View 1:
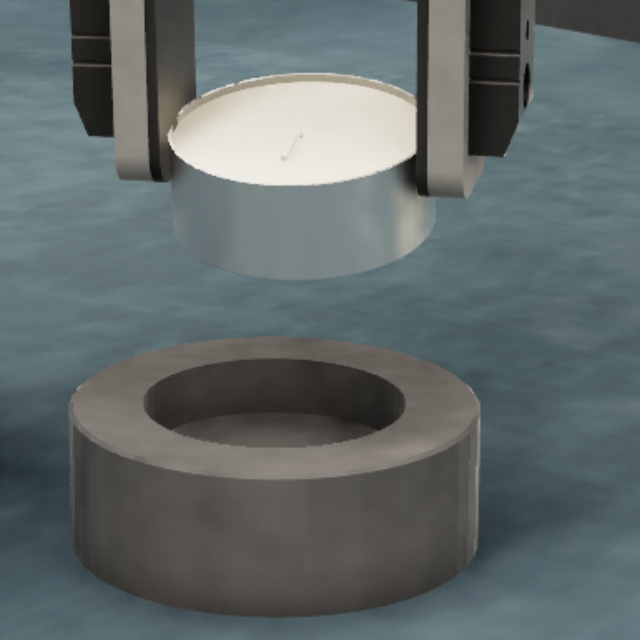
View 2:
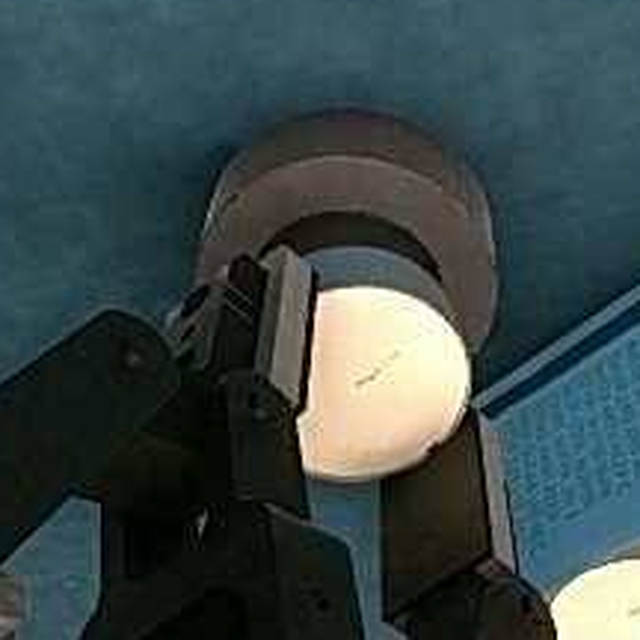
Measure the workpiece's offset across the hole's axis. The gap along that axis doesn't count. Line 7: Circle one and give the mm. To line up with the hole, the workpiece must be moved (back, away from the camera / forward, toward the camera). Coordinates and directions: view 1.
Back, away from the camera, 10.7 mm

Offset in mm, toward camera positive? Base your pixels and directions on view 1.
10.7 mm

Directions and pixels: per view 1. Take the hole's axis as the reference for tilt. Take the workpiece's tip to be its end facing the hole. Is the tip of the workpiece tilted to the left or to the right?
The tip is tilted to the right.

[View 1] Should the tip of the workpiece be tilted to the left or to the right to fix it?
The tip should be tilted to the left.

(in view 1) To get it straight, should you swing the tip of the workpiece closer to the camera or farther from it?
closer

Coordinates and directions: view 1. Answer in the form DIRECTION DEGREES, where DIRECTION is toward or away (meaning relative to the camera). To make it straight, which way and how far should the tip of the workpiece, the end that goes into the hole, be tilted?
toward 10

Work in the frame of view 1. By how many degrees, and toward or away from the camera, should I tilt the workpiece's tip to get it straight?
10 degrees, toward the camera.

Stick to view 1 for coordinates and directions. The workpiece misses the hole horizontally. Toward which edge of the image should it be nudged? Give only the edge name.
left

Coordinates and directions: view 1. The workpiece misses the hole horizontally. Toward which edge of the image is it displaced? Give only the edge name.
right
